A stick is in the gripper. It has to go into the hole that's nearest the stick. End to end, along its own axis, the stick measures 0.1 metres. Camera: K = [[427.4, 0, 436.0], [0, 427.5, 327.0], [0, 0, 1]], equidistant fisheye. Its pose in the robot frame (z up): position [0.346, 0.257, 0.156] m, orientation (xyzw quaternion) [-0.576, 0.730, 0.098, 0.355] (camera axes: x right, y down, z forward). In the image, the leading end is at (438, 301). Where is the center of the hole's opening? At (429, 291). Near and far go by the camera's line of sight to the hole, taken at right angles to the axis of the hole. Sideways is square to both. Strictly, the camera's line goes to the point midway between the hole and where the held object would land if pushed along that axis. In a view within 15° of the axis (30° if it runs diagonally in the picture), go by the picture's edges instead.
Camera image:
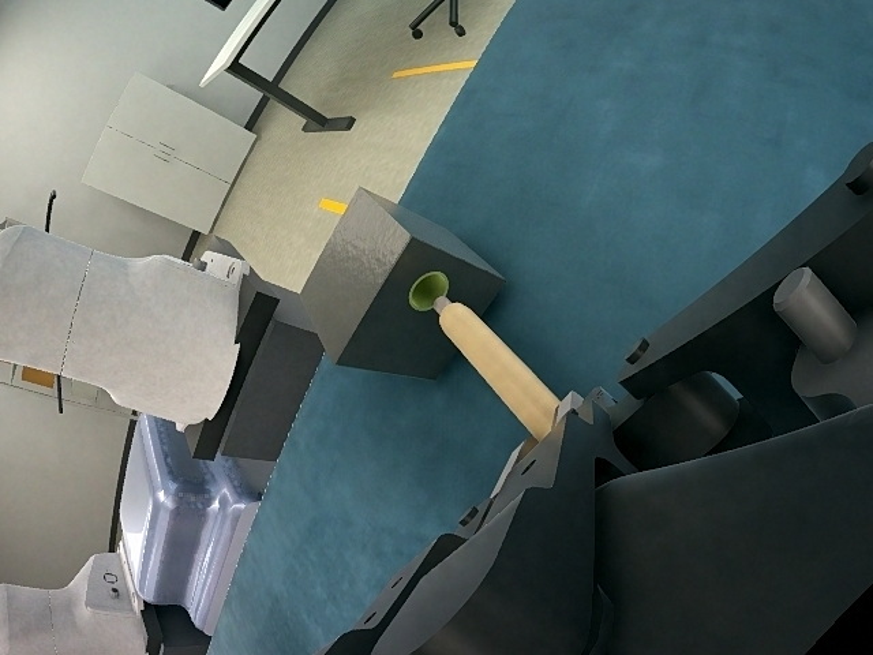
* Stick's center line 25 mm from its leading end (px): (478, 344)
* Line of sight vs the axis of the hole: 46 deg
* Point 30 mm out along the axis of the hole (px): (471, 338)
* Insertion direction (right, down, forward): [-0.49, -0.59, 0.64]
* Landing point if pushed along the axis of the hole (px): (426, 288)
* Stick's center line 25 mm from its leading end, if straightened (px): (475, 342)

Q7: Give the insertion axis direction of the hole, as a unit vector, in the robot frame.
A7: [0.84, 0.55, 0.00]

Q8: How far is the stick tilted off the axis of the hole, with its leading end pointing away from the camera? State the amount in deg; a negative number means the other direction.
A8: -4

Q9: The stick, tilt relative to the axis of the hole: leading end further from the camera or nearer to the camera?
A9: Nearer

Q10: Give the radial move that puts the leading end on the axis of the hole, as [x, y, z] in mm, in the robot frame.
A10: [-0.5, 0.7, -2.3]

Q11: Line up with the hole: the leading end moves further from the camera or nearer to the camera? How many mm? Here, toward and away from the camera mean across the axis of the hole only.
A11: 2 mm further

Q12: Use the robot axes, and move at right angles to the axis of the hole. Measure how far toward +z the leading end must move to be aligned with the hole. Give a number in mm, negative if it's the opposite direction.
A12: -2
